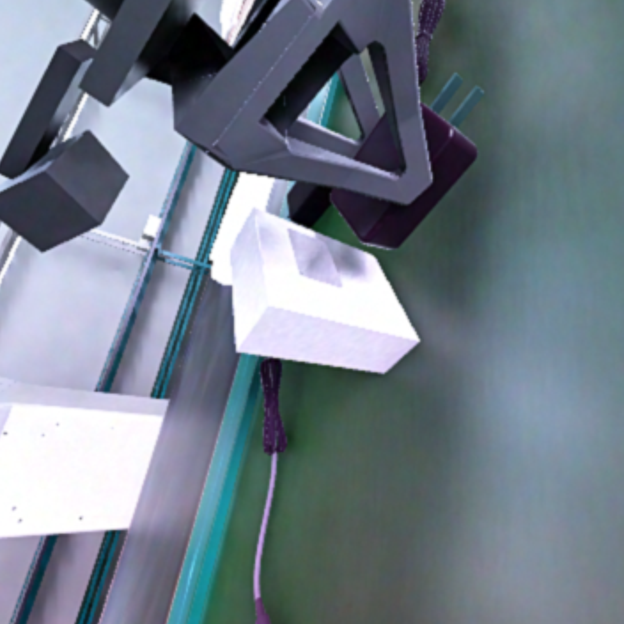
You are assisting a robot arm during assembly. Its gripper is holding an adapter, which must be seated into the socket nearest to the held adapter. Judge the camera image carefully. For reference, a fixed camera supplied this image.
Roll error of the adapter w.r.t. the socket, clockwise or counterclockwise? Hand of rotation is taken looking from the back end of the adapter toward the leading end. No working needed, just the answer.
Counterclockwise

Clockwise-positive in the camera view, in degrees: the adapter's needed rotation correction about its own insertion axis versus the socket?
14°

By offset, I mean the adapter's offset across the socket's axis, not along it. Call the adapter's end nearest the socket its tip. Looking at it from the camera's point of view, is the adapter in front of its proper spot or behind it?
behind

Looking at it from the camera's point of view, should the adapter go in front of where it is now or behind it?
front

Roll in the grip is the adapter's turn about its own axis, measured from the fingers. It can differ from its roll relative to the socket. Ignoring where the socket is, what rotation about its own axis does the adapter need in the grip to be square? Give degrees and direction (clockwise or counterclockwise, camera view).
18° clockwise

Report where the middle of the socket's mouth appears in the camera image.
[314, 256]

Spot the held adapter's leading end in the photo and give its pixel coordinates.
[359, 225]

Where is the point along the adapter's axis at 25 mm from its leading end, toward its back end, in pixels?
[390, 185]

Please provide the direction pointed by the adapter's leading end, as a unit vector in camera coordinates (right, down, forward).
[-0.55, 0.69, 0.47]

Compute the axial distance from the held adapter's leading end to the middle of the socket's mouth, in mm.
27 mm

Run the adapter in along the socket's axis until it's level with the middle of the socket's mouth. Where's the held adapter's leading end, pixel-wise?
[330, 263]
